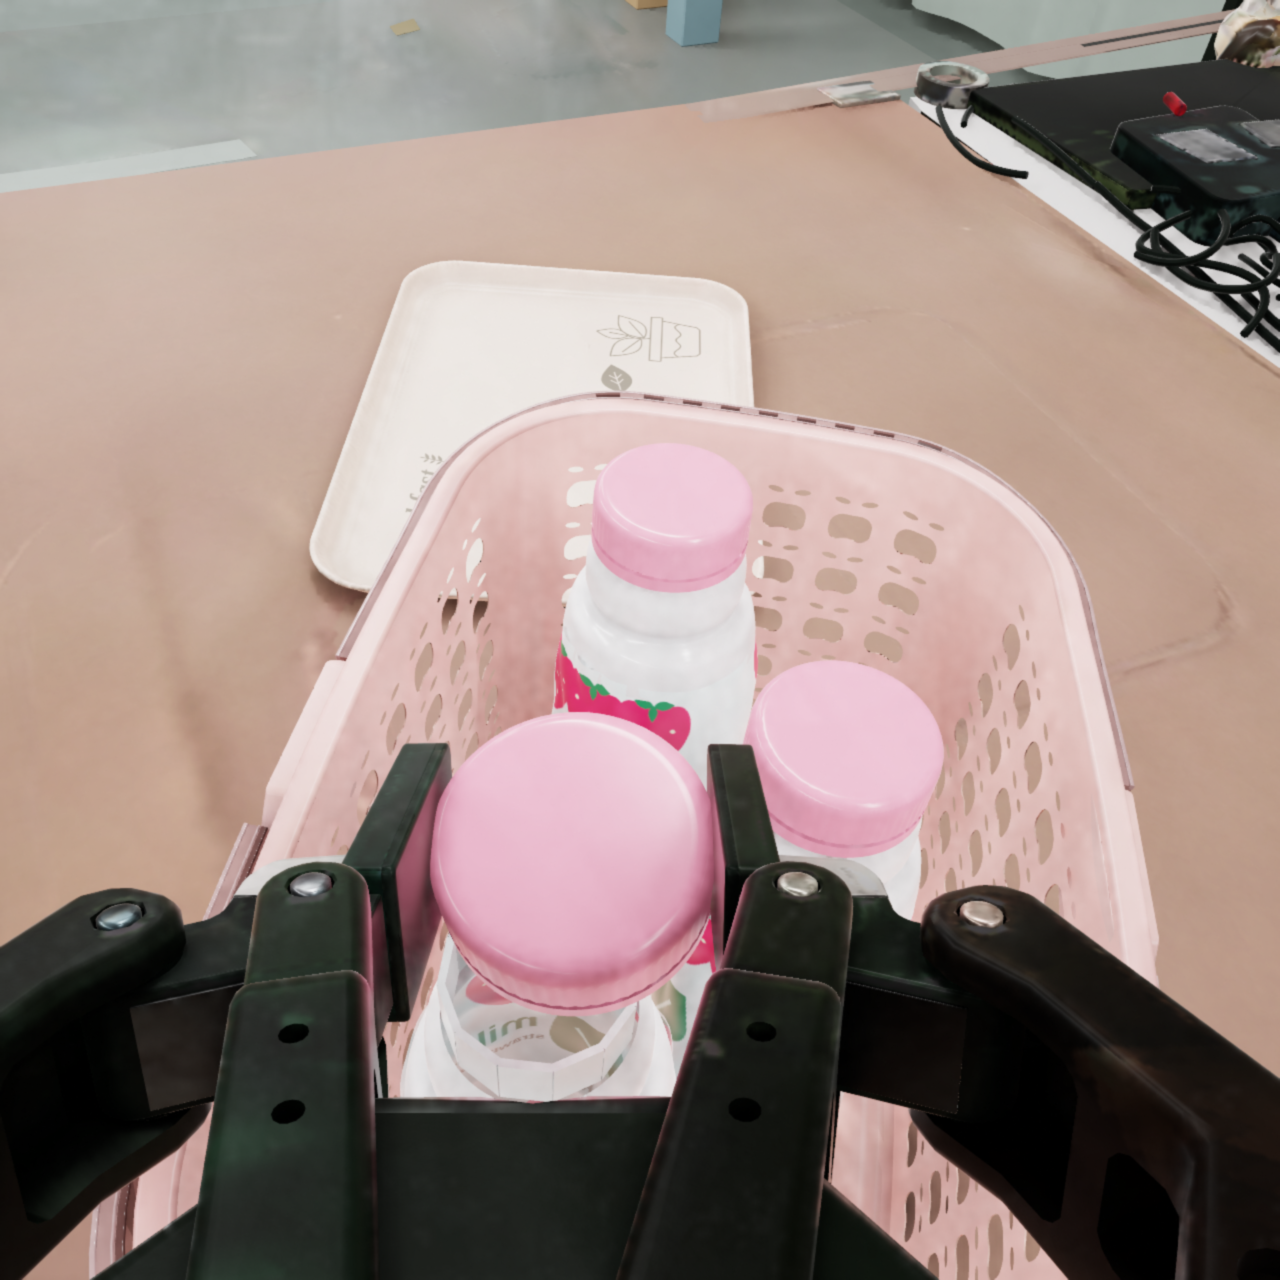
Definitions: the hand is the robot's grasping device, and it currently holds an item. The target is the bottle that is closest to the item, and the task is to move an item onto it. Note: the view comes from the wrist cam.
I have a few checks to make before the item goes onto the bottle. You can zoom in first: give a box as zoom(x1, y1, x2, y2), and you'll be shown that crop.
zoom(300, 640, 870, 1210)
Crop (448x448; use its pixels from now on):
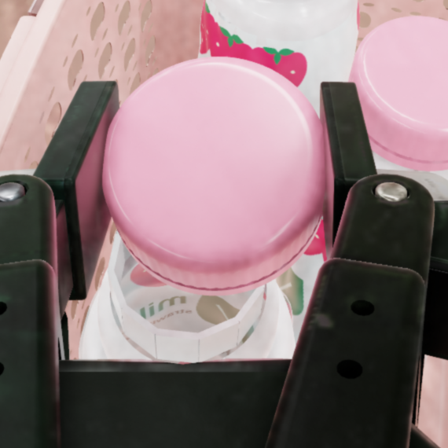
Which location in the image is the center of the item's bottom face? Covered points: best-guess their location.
(218, 186)
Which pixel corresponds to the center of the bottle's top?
(188, 259)
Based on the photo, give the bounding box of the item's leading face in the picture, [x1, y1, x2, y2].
[111, 90, 325, 295]
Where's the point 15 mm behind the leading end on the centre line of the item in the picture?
(214, 154)
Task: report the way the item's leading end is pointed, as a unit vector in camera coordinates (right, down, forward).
[0.00, 0.54, 0.84]
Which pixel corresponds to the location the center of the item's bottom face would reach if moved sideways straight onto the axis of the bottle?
(187, 182)
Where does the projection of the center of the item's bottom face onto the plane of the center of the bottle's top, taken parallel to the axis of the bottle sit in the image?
(216, 263)
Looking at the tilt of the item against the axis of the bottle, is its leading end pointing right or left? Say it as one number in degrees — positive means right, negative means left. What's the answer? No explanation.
3.9
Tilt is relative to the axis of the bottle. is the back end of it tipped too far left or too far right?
left
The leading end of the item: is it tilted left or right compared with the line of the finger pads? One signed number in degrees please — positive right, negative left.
-0.3
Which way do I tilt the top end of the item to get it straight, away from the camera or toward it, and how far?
Away from the camera, 9.9 degrees
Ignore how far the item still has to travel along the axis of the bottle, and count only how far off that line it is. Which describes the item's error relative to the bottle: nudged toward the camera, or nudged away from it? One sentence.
It's nudged toward the camera.
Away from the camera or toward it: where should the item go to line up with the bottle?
Away from it
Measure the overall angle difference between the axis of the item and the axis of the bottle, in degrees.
10.6°
